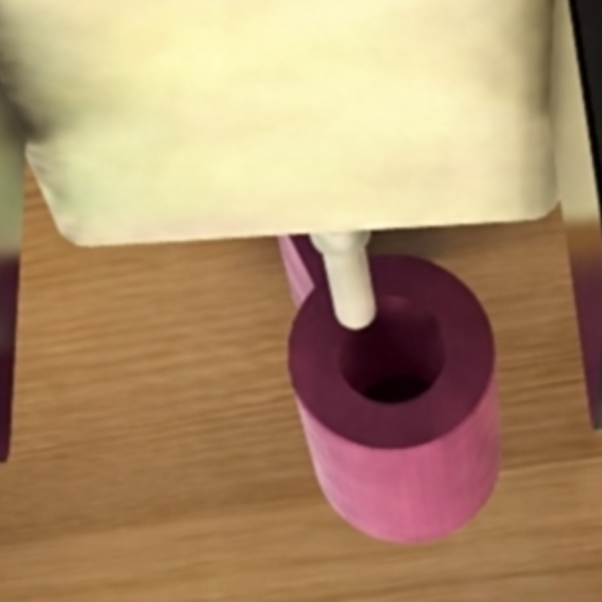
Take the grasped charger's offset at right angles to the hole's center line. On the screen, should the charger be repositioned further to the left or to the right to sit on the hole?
It should be repositioned further to the right.
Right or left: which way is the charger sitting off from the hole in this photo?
left
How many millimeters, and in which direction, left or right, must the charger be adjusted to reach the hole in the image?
2.5 mm, right
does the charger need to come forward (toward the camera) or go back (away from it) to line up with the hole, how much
forward, 2.3 mm
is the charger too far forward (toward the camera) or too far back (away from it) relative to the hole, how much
too far back, 2.3 mm
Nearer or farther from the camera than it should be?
farther
